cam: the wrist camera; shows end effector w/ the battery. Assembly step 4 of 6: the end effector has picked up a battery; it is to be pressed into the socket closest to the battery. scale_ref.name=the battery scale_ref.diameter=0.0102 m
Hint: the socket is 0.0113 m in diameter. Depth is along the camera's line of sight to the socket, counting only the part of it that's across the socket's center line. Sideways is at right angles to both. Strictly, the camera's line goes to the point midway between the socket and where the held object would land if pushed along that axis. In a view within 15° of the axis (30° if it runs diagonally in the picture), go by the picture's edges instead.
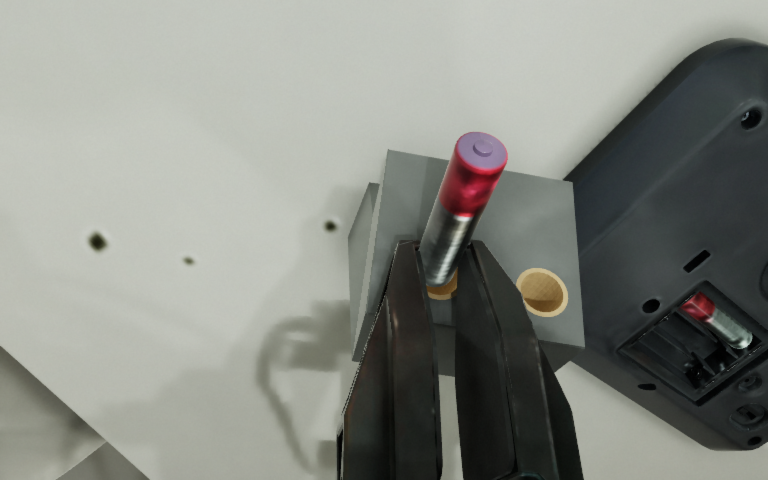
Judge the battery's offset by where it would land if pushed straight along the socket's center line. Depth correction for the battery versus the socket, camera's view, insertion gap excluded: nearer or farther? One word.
farther

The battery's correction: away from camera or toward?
Away from the camera.

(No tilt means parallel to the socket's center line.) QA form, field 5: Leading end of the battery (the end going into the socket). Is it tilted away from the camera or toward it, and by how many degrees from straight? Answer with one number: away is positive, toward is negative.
-4.4°

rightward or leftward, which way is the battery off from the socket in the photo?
leftward

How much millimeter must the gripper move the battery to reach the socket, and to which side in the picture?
2 mm to the right
